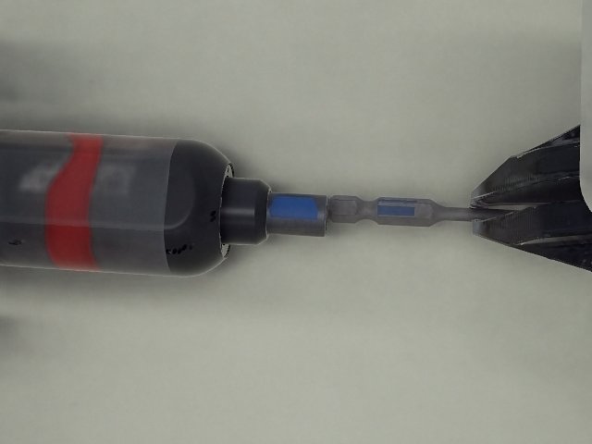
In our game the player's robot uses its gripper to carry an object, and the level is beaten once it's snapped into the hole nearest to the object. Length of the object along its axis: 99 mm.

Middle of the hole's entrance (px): (326, 216)
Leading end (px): (329, 208)
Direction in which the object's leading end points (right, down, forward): [-0.99, -0.05, 0.13]

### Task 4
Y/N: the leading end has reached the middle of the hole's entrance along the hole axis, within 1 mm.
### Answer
Yes
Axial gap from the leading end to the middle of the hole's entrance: 0.4 mm
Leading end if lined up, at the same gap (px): (328, 216)

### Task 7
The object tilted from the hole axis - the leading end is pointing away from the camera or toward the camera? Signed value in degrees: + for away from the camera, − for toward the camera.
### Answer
4

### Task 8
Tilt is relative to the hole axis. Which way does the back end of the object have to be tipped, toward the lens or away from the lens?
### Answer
Away from the lens
